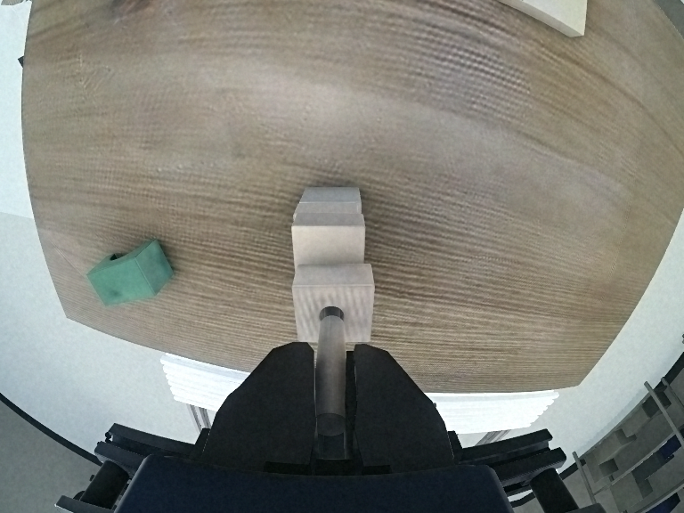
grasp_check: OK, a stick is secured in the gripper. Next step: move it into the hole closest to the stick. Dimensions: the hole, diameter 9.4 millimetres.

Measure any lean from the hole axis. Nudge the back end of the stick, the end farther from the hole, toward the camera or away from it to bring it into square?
Away from it
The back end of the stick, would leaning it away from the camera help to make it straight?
Yes
